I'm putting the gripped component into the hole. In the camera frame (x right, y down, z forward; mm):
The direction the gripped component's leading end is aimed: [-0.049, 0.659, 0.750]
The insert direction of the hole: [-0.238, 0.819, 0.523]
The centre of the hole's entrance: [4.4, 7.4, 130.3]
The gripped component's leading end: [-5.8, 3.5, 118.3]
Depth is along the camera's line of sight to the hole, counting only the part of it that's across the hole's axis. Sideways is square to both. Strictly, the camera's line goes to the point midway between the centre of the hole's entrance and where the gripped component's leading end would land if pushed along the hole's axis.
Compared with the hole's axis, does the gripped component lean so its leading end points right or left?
right
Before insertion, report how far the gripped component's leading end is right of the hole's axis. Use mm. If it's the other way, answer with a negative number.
-10.9
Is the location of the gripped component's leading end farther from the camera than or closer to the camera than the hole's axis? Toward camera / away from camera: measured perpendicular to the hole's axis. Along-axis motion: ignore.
closer
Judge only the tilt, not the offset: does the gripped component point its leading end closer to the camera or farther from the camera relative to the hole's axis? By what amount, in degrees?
17.8 deg farther
